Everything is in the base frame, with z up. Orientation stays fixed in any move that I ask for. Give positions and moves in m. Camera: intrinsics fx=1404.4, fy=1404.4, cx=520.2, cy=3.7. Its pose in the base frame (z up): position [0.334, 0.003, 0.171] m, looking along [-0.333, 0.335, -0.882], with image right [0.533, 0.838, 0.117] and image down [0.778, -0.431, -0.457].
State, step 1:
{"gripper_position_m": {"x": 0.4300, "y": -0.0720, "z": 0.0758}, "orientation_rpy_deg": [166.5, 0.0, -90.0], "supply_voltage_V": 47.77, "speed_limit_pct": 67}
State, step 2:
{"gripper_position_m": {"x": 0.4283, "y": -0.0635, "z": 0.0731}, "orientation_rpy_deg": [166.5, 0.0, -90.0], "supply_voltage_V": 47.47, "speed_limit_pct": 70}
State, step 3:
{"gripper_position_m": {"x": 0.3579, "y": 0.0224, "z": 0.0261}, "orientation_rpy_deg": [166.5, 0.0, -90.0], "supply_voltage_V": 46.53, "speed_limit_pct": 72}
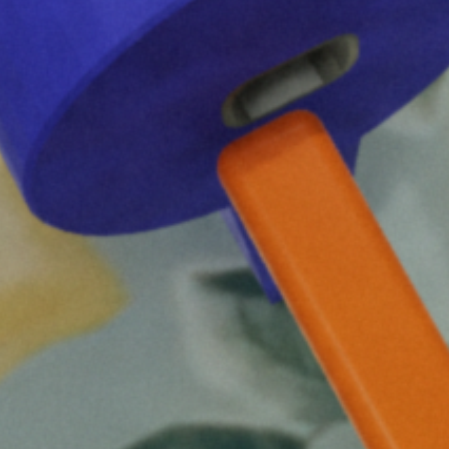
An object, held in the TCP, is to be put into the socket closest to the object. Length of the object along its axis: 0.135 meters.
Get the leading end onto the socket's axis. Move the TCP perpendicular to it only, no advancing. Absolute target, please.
{"x": 0.3579, "y": 0.0276, "z": 0.0262}
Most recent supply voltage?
46.53 V
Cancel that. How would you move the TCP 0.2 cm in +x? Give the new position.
{"x": 0.3599, "y": 0.0224, "z": 0.0261}
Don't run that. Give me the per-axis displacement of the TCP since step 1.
{"x": -0.0721, "y": 0.0944, "z": -0.0497}
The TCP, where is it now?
{"x": 0.3579, "y": 0.0224, "z": 0.0261}
